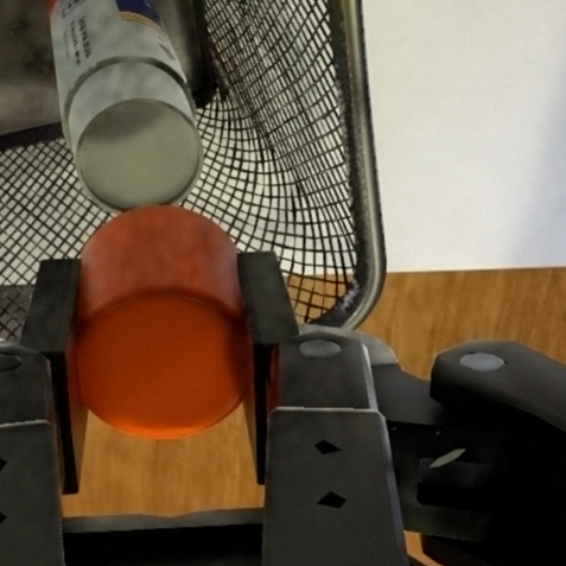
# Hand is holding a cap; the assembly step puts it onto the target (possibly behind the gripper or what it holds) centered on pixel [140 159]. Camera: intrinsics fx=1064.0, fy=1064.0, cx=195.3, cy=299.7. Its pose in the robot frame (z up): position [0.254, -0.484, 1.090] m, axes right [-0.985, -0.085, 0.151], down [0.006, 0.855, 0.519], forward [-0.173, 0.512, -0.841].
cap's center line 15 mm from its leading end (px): (162, 330)
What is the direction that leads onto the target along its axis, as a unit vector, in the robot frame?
[0.00, 0.00, -1.00]
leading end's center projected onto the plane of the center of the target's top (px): (140, 197)
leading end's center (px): (160, 279)
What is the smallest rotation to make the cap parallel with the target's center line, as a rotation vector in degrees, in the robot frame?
[1, -6, 0]
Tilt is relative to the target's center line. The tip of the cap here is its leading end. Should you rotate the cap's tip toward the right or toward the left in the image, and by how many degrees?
Toward the left, 6°
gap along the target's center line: 30.5 mm
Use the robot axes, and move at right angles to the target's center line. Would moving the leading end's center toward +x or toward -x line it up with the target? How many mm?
+x, 0.5 mm
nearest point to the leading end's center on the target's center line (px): (160, 237)
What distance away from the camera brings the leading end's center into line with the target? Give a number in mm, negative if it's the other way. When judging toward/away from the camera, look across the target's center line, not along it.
-7.6
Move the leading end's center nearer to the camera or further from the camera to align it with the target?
nearer
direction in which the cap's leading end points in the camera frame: [-0.05, -0.53, 0.84]
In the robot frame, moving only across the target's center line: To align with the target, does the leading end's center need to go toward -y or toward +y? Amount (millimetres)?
-y, 7.8 mm
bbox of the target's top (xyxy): [74, 97, 204, 217]
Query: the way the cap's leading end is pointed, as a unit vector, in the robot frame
[-0.10, -0.02, -0.99]
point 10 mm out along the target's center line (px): (146, 182)
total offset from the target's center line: 7.8 mm
